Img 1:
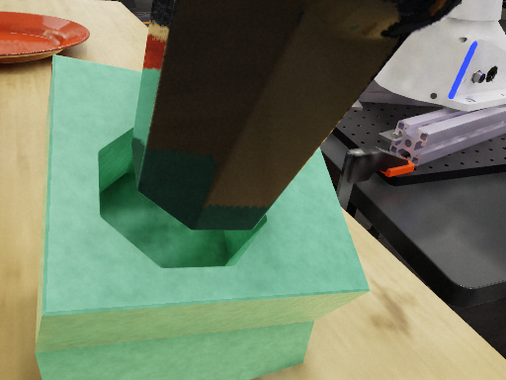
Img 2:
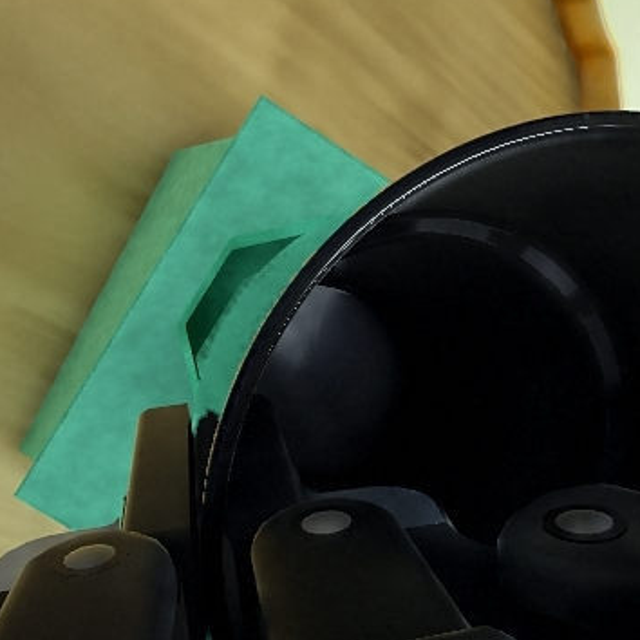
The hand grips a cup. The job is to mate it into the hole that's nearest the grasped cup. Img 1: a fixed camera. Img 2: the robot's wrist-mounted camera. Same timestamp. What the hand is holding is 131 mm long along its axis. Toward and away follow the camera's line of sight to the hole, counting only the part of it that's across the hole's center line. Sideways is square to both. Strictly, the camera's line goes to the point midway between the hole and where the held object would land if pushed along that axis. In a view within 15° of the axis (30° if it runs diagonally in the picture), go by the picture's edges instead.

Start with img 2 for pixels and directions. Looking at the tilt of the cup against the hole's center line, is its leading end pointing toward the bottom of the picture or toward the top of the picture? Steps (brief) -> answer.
Leading end at [309, 375]
50 mm back along its center line: [368, 406]
If it were straight, that would be at [332, 390]
The difference has a component of 16.3 px toward the bottom of the picture
At about 5.47 px/mm, that's 16.3 / 5.47 = 3.0 mm
Its tail end leans asin(3.0 / 50) = 3° that way, so its leading end points toward the top of the picture
So: up
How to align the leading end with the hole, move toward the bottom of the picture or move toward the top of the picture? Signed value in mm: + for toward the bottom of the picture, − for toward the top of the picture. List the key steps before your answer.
Leading end at [309, 375], hole at [308, 347]
Gap along the axis ≈ 5.9 mm
Pushed straight in, it lands at [307, 373]
Its miss has a component of 26.3 px toward the bottom of the picture
Scale that way ≈ 4.1 px/mm
Offset = 26.3 / 4.1 = 6.4 mm
So: -6.4
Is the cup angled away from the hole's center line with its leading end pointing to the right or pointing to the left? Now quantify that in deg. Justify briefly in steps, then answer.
Leading end at [309, 375]
50 mm back along its center line: [368, 406]
If it were straight, that would be at [332, 390]
The difference has a component of 36.5 px to the right
At about 5.46 px/mm, that's 36.5 / 5.46 = 6.7 mm
Its tail end leans asin(6.7 / 50) = 8° that way, so its leading end points to the left
So: left, 8°
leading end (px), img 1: [206, 172]
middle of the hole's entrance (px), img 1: [187, 188]
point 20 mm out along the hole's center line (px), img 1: [207, 155]
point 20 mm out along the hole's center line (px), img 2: [315, 349]
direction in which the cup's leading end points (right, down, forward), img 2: [-0.19, -0.15, 0.97]
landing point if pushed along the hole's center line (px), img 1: [200, 181]
